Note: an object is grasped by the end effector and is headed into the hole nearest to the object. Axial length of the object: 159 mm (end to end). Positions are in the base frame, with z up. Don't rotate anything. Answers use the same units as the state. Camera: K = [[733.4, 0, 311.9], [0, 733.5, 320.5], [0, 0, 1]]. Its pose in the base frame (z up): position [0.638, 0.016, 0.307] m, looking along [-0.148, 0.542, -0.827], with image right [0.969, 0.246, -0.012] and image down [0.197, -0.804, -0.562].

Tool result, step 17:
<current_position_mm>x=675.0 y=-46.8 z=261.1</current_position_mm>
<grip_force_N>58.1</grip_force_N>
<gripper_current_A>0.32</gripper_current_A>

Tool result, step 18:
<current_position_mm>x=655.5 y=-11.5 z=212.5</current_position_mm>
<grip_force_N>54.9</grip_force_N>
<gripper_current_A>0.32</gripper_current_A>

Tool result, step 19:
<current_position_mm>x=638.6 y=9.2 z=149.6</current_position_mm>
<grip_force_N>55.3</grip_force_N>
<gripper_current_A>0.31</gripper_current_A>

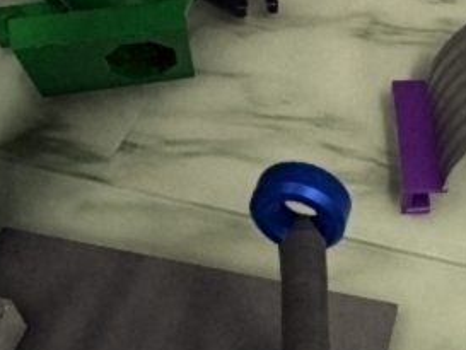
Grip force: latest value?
55.3 N
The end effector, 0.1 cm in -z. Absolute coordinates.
x=638.6 y=9.2 z=148.6
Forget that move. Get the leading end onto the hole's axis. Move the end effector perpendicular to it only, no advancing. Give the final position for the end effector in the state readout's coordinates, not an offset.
x=635.8 y=9.2 z=145.4
